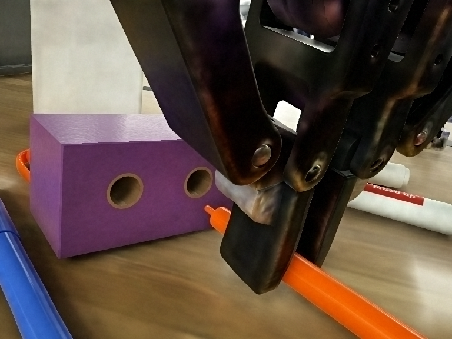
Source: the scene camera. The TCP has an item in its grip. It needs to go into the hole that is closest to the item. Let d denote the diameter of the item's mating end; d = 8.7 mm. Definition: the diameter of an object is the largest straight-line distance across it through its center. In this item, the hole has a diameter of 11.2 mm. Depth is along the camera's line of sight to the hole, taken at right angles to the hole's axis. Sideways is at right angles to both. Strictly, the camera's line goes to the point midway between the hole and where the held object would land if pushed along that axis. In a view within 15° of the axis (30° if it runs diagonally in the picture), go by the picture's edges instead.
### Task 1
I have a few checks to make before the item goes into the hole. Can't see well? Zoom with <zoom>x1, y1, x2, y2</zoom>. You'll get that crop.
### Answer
<zoom>150, 160, 250, 260</zoom>
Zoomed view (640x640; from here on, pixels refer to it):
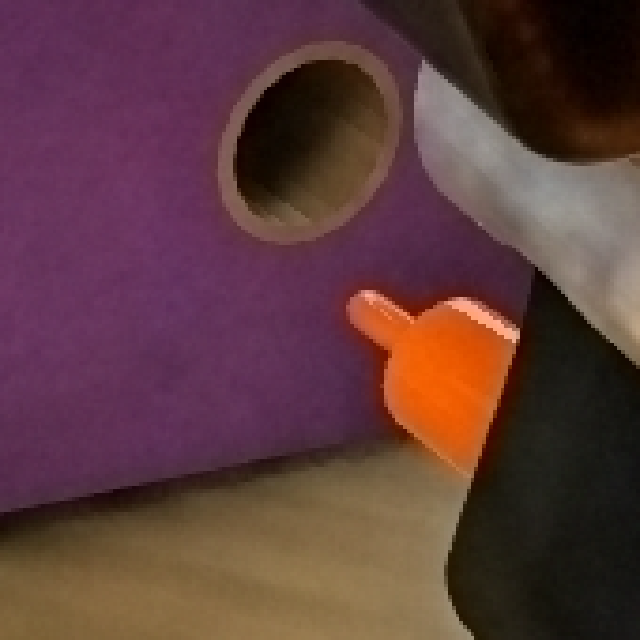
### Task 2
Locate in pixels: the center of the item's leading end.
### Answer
x=356, y=302
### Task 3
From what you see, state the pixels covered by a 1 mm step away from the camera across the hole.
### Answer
12.2
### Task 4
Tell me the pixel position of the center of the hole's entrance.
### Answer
x=311, y=143
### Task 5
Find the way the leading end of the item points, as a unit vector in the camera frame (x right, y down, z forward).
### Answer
[-0.60, -0.33, 0.73]
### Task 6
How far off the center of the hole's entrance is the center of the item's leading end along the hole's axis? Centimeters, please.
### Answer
0.51 cm
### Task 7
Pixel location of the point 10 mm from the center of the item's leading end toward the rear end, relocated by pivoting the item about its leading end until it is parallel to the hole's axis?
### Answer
x=452, y=371
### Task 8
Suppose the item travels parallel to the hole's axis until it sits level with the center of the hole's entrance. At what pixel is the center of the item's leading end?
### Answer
x=311, y=269
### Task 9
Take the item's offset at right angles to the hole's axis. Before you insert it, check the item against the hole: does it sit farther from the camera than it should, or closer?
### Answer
Farther
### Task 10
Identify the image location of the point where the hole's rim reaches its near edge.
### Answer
x=254, y=102
